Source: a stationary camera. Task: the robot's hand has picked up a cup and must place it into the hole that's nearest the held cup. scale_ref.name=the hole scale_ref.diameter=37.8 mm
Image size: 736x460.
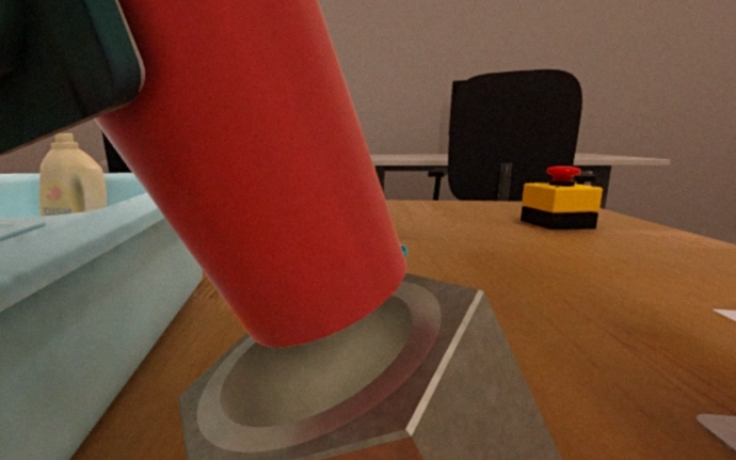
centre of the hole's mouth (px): (311, 349)
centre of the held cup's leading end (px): (324, 293)
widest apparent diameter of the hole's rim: 212 px
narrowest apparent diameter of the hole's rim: 98 px
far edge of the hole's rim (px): (296, 314)
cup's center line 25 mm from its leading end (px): (261, 171)
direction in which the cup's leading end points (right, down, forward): [0.46, 0.87, 0.18]
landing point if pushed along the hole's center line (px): (342, 328)
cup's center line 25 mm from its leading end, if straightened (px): (260, 171)
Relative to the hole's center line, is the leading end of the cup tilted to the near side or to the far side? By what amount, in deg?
2.8° to the far side
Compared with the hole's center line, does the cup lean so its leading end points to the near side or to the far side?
far side
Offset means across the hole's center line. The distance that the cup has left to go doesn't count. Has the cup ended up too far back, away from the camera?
Yes
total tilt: 2.8°
